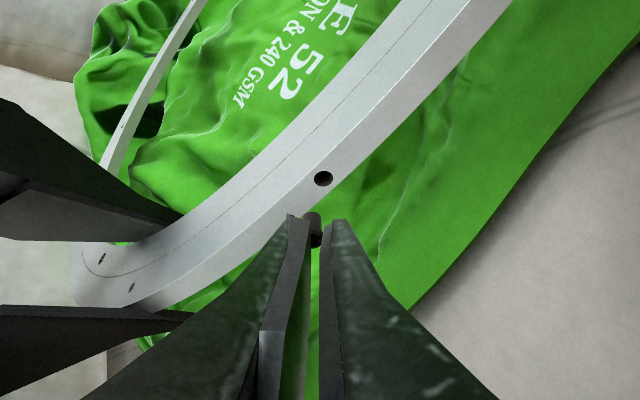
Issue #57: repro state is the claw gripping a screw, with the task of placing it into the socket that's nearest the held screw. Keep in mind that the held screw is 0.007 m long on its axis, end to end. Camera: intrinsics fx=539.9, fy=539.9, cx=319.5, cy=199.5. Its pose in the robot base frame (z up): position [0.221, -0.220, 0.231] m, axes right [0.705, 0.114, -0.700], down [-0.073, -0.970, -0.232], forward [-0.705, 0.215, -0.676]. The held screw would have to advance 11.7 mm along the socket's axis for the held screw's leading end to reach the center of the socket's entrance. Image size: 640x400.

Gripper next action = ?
Tilt the screw's tail end 3.2° to the right, pivoting on its leading end. Shift the screw 3.8 mm to the right and 1.5 mm toward the viewer. Then slide it straight in.
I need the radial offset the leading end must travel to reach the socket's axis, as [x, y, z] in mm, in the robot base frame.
[3.3, 1.8, -1.5]
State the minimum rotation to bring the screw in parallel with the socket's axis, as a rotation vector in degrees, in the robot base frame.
[2, 2, 2]
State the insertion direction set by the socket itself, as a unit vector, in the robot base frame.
[-0.56, 0.76, -0.32]
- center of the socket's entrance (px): (323, 178)
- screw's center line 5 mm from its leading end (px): (312, 234)
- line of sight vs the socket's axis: 36.8°
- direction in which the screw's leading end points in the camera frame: [-0.03, -0.62, 0.78]
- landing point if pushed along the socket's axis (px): (307, 186)
